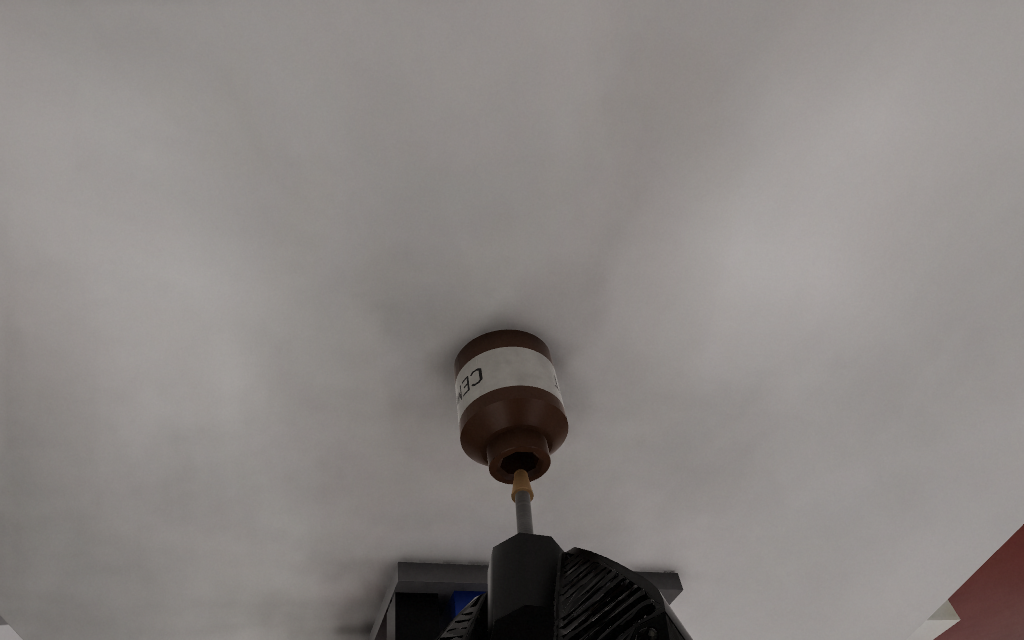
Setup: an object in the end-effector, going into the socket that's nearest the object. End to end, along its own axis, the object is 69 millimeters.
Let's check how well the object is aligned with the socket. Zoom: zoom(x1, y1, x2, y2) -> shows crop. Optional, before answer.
zoom(450, 420, 600, 570)
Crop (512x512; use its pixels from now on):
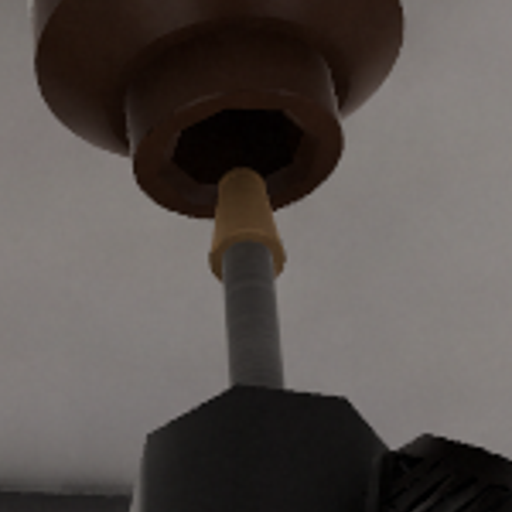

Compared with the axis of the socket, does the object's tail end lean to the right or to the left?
left

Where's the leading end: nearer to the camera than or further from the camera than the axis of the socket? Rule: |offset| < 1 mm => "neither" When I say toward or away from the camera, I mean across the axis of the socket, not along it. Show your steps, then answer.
Leading end at (240, 176), socket at (239, 158)
Gap along the axis ≈ 2.6 mm
Pushed straight in, it lands at (237, 156)
Its miss has a component of 2.4 px nearer to the camera
Scale that way ≈ 5.82 px/mm
Offset = 2.4 / 5.82 = 0.4 mm
Answer: neither

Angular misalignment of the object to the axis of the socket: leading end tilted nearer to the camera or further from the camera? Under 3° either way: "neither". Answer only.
further

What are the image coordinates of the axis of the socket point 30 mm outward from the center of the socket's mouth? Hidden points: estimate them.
(284, 421)

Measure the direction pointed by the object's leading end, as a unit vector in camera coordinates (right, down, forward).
[-0.04, -0.40, 0.91]

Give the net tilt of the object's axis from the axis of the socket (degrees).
18

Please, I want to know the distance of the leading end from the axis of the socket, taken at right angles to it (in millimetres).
0.4
